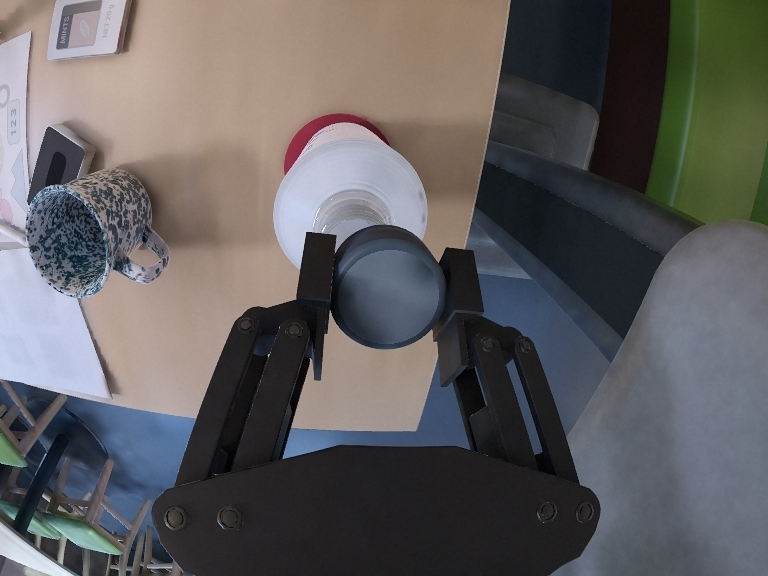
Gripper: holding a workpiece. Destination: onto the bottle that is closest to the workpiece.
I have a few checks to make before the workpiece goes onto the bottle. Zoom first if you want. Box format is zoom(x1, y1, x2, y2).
zoom(270, 180, 470, 380)
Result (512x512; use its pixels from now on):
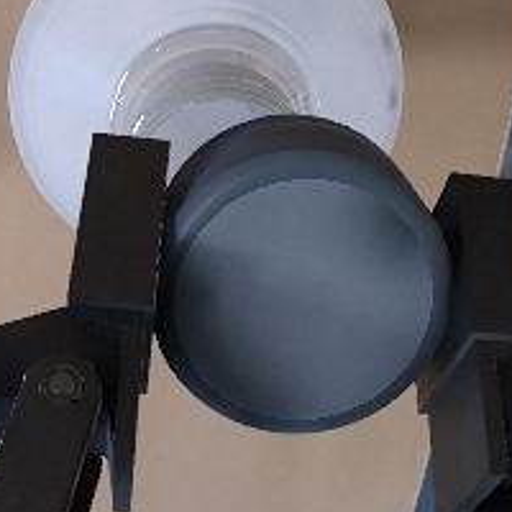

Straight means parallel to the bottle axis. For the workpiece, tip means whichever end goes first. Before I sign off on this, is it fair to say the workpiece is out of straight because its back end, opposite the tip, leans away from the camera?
No

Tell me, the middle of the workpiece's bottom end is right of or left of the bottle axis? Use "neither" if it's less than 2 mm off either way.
right

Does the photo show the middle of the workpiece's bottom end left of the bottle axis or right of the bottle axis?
right

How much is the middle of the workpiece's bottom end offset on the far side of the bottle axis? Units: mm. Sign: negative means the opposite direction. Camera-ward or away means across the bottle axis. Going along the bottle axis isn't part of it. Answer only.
2.0

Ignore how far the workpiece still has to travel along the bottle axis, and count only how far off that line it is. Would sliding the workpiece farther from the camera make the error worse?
Yes
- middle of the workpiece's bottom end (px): (287, 245)
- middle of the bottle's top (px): (220, 183)
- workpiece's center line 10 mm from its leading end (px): (296, 277)
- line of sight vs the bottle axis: 23 degrees
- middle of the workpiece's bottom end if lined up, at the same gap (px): (229, 242)
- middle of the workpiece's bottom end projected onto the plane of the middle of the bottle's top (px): (272, 187)
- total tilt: 7 degrees
